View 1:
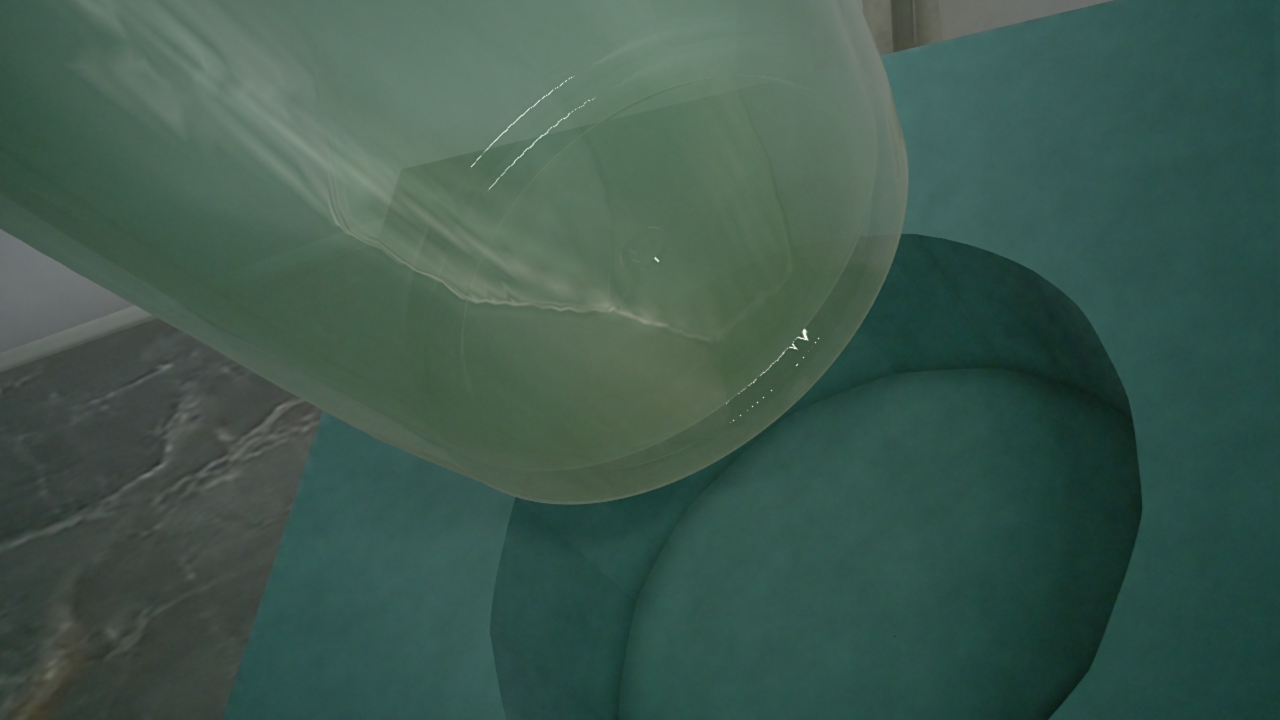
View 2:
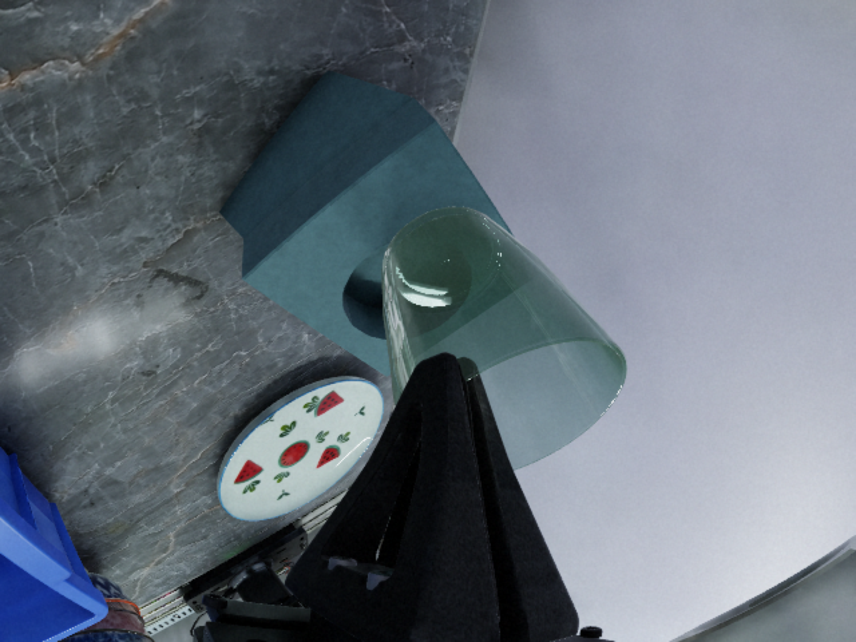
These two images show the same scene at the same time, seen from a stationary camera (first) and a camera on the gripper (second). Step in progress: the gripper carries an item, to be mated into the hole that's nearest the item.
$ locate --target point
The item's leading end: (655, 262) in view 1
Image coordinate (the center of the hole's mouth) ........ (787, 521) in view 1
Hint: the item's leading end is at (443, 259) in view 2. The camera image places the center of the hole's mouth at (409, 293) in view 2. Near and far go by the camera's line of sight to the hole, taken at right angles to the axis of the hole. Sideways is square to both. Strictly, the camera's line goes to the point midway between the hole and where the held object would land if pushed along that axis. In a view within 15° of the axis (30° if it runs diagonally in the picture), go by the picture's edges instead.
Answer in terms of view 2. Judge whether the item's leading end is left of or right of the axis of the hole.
right
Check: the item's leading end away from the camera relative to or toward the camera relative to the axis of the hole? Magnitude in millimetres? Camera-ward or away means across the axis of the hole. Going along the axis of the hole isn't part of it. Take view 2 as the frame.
21.2 mm toward
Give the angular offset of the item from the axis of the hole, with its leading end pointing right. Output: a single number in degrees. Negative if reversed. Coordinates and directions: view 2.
1.0
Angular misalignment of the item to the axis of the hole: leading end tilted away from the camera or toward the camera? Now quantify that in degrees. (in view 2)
0.6 deg away
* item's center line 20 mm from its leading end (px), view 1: (554, 150)
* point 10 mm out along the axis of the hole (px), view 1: (742, 472)
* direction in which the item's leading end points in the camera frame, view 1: [0.51, 0.52, 0.69]
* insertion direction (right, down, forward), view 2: [-0.29, -0.69, 0.66]
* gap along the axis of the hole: 10.8 mm
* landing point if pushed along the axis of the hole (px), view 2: (436, 246)
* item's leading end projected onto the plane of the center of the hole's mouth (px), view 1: (702, 317)
